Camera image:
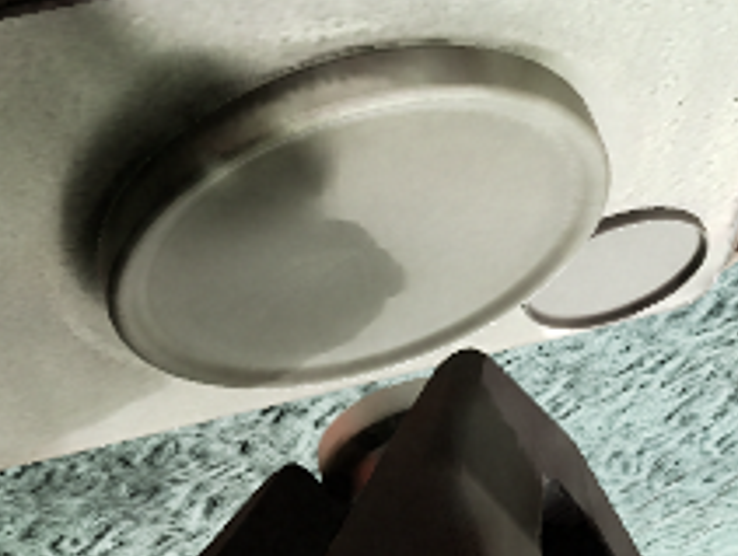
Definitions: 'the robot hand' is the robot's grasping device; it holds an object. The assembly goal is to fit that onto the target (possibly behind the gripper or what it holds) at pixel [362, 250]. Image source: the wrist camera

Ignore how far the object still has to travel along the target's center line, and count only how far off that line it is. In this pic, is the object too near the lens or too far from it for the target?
Too far
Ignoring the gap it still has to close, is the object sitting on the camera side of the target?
No
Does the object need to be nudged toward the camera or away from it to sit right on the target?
Toward it
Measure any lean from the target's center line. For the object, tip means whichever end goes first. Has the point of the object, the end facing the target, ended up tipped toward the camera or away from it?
Away from it
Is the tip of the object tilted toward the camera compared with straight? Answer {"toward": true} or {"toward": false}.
{"toward": false}
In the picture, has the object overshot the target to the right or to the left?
It has overshot to the left.
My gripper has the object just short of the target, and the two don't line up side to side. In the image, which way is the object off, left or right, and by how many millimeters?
Left, 1.0 mm
